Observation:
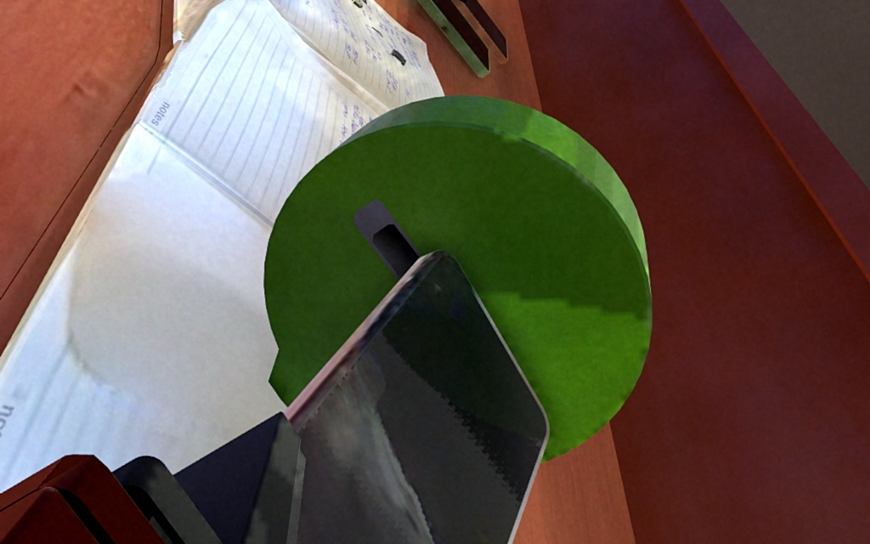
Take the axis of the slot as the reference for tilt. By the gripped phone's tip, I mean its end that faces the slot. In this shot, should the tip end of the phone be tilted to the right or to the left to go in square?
It should be tilted to the left.
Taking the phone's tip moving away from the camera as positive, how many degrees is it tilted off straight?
-3°
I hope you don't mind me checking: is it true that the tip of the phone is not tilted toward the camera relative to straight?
No
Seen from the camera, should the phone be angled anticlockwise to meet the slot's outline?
Yes
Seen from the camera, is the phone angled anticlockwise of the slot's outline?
No
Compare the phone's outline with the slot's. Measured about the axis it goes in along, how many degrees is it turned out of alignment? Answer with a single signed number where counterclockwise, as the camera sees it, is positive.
-6 degrees
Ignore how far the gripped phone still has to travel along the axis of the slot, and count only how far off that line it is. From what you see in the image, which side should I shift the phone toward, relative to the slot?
The left
